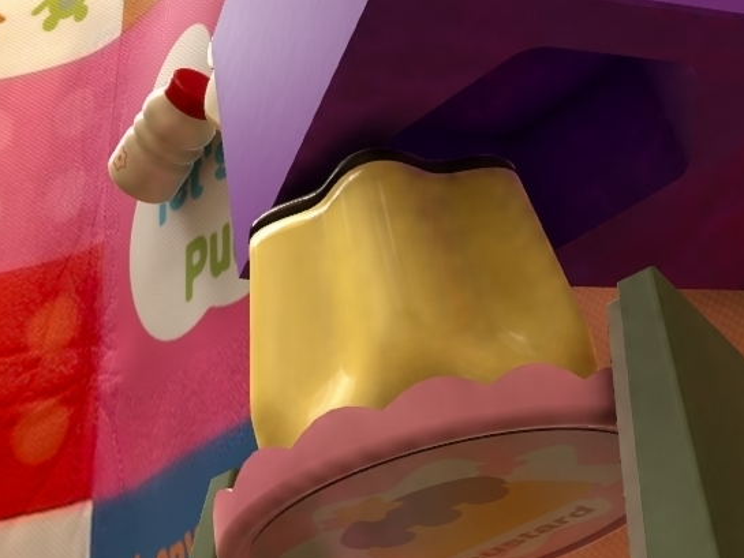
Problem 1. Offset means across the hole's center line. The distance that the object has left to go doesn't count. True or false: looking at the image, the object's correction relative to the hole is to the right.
True

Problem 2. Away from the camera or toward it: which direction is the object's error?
Away from the camera.

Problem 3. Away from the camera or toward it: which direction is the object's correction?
Toward the camera.

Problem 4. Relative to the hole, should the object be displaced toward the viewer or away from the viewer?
Toward the viewer
